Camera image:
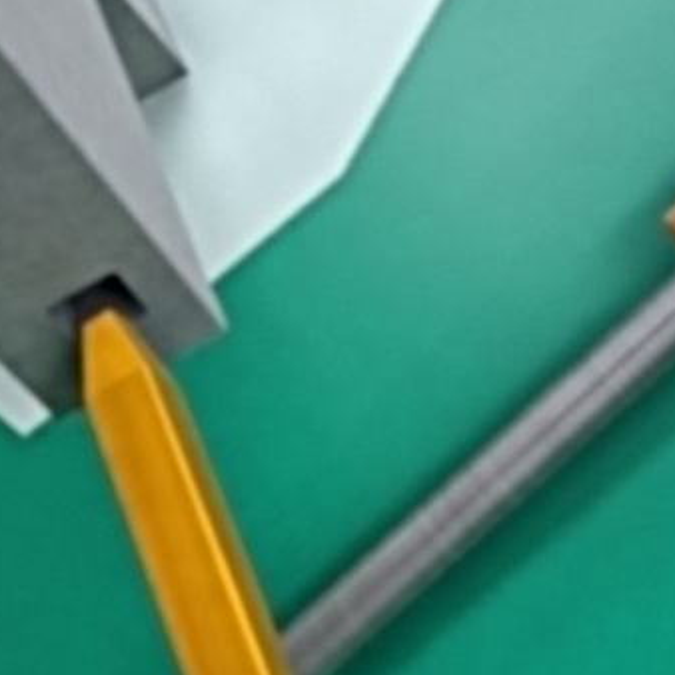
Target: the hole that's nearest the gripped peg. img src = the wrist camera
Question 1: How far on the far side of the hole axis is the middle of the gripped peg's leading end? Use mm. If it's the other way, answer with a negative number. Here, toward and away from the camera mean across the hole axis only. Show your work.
Leading end at (103, 321), hole at (97, 310)
Gap along the axis ≈ 2.8 mm
Pushed straight in, it lands at (93, 292)
Its miss has a component of 18.3 px nearer to the camera
Scale that way ≈ 9.17 px/mm
Offset = 18.3 / 9.17 = 2.0 mm
Answer: -2.0
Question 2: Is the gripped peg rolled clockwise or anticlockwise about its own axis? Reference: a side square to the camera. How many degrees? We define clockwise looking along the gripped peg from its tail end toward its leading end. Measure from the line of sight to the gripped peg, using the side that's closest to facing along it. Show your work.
Across its leading end, its midline runs from (85, 332) to (122, 310)
Square to the camera, that would run from (82, 329) to (124, 313)
So it's rolled about 19° anticlockwise
Answer: 19 deg anticlockwise
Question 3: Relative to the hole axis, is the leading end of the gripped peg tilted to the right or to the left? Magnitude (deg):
2 deg left
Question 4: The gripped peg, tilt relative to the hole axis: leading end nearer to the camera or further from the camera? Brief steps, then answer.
If it were straight, the gripped peg would be seen about 51° from end-on
It's seen about 59° from end-on
Its tail end leans 59 - 51 = 8° further from the camera, so its leading end points nearer to the camera
Answer: Nearer
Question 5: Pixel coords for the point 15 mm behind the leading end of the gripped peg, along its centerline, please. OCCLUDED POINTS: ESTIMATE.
(175, 509)
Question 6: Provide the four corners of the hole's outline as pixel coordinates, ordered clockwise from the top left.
(42, 309), (114, 270), (150, 311), (80, 349)
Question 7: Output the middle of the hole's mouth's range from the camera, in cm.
13.2 cm
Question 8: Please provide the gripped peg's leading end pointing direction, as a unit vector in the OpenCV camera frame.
[-0.34, -0.80, 0.50]
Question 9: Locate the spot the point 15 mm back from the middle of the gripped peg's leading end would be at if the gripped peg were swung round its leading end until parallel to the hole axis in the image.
(164, 495)
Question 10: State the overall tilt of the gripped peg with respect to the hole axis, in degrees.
9
